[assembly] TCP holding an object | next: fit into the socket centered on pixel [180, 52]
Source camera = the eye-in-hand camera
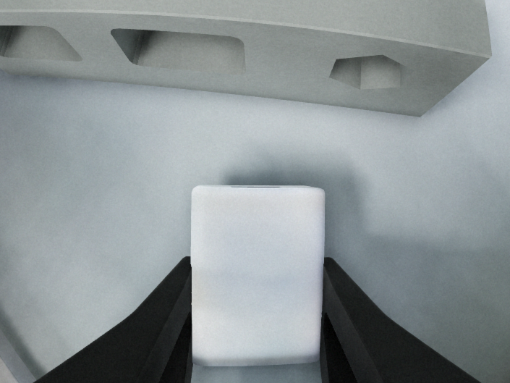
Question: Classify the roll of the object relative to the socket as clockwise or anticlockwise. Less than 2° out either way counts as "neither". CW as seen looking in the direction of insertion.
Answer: clockwise
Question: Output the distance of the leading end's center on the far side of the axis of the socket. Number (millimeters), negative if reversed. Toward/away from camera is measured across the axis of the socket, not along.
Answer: 5.5
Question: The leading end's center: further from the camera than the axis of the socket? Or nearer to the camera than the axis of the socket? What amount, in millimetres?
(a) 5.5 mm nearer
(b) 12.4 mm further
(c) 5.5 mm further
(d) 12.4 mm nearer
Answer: c
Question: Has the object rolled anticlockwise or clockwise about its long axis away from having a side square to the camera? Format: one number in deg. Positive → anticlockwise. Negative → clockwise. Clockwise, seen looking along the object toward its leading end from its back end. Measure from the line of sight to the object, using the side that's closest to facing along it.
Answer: -6
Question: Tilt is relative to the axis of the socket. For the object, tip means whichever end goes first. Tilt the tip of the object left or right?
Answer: Right
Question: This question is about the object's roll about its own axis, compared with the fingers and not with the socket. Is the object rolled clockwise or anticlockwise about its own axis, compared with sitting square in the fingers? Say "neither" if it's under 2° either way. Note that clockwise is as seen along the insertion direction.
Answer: clockwise
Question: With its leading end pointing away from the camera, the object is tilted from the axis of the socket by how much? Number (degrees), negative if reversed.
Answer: -9
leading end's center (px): x=256, y=186
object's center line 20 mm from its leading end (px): x=255, y=260
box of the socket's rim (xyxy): [106, 27, 246, 76]
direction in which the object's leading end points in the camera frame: [0.01, -1.00, 0.08]
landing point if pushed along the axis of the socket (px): x=269, y=74
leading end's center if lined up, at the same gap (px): x=159, y=169
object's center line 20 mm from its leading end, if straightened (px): x=246, y=262
